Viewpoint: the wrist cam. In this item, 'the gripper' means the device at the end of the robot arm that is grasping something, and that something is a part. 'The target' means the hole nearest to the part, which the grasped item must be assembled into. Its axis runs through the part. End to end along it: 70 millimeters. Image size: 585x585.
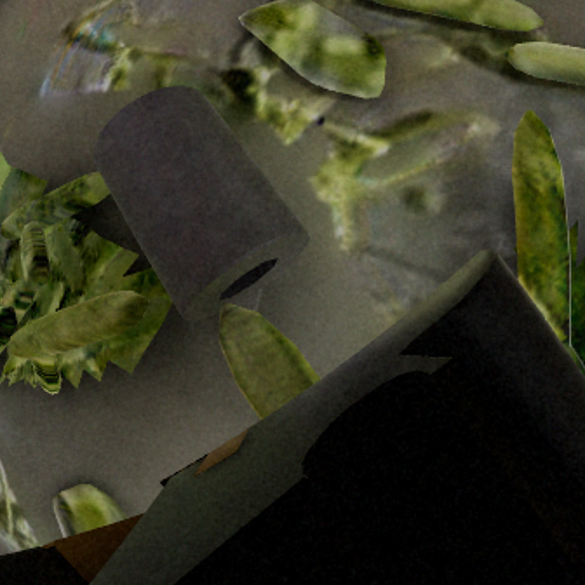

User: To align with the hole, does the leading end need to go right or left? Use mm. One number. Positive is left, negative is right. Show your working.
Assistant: Leading end at (223, 305), hole at (248, 279)
Gap along the axis ≈ 2.7 mm
Pushed straight in, it lands at (216, 294)
Its miss has a component of 35.0 px left
Scale that way ≈ 5.04 px/mm
Offset = 35.0 / 5.04 = 6.9 mm
Final answer: -6.9

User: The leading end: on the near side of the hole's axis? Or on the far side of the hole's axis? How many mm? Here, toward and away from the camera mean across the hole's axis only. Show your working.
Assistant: Leading end at (223, 305), hole at (248, 279)
Gap along the axis ≈ 2.7 mm
Pushed straight in, it lands at (216, 294)
Its miss has a component of 5.5 px to the near side
Scale that way ≈ 1.16 px/mm
Offset = 5.5 / 1.16 = 4.7 mm
Final answer: near side, 4.7 mm
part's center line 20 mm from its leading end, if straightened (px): (282, 393)
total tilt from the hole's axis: 2 degrees
